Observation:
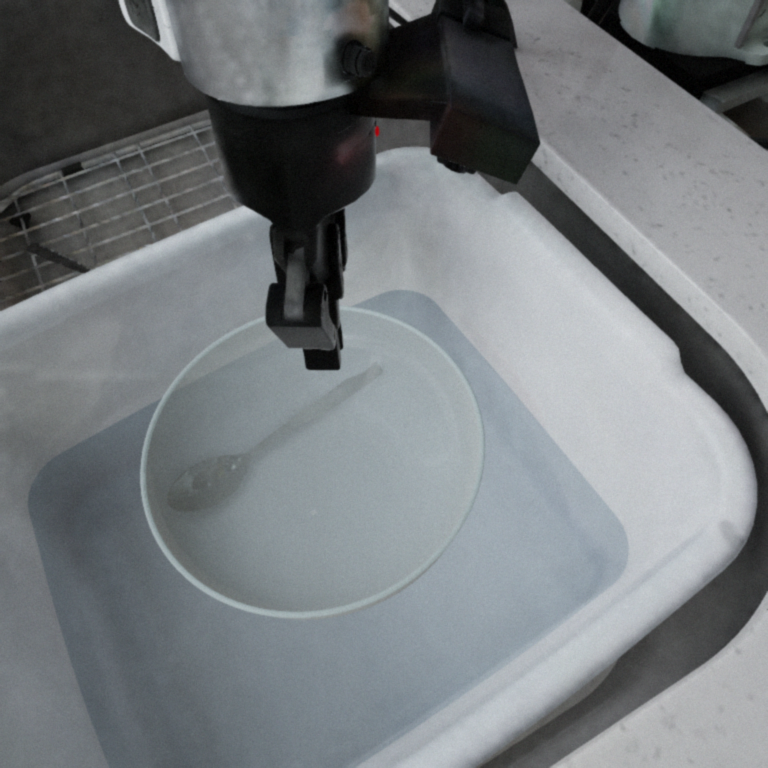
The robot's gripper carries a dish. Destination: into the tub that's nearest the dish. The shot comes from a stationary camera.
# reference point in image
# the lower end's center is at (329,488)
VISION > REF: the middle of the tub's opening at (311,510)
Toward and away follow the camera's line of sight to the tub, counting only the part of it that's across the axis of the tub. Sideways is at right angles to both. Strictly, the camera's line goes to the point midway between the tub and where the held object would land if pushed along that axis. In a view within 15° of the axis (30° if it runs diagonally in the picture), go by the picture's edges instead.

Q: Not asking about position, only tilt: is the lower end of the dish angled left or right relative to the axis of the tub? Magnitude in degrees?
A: Right, 1°
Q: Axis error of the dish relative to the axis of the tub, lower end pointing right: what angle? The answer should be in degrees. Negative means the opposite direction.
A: 1
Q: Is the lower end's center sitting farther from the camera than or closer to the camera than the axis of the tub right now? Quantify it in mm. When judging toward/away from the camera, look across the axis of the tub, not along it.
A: Farther, 8 mm
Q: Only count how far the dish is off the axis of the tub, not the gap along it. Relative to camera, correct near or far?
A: Near
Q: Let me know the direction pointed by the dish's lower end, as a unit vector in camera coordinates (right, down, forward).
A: [0.07, 0.53, 0.84]
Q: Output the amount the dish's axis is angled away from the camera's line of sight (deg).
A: 25°
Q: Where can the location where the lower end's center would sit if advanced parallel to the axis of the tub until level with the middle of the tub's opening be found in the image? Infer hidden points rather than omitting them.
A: (329,490)
